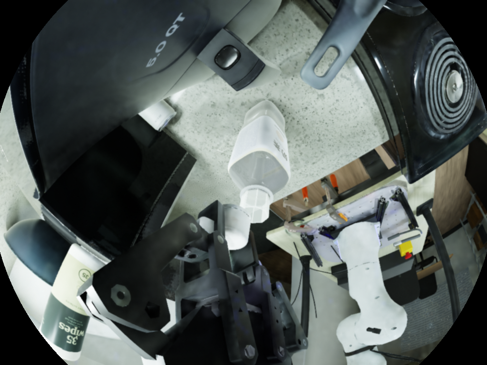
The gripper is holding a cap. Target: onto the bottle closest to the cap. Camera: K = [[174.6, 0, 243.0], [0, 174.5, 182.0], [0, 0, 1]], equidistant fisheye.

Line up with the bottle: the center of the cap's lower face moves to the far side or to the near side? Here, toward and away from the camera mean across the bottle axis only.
Far side

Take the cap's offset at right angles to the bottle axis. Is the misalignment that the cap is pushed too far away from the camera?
No

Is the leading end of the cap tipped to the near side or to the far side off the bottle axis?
Far side

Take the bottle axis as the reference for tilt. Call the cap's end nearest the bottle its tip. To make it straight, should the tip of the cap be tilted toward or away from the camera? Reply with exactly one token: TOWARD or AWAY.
TOWARD
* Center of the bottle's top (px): (253,215)
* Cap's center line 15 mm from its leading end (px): (228,232)
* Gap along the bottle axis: 9 mm
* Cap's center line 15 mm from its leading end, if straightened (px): (228,232)
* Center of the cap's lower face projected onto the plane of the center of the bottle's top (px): (234,208)
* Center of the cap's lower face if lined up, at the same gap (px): (252,223)
